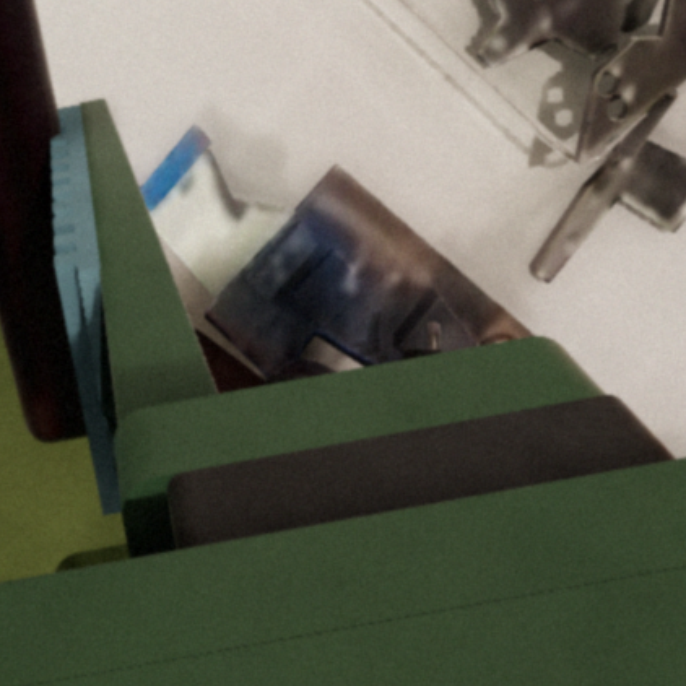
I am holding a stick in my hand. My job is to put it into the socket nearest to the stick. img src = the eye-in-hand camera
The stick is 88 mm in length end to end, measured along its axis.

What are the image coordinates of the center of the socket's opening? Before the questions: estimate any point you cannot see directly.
(105, 579)
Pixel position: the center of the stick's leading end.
(73, 419)
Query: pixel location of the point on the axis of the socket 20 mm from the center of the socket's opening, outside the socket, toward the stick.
(77, 442)
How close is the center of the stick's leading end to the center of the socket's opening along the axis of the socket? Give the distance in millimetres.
17.5 mm
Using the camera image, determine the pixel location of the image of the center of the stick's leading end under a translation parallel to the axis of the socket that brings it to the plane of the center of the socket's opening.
(96, 533)
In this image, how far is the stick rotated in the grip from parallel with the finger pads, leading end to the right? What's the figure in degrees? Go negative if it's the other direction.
0
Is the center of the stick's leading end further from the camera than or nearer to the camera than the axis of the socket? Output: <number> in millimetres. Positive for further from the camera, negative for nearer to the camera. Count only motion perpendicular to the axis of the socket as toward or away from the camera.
8.9
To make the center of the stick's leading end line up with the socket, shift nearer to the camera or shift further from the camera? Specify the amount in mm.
Nearer, 8.9 mm
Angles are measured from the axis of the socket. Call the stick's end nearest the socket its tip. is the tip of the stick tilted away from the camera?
yes
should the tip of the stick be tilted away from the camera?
no
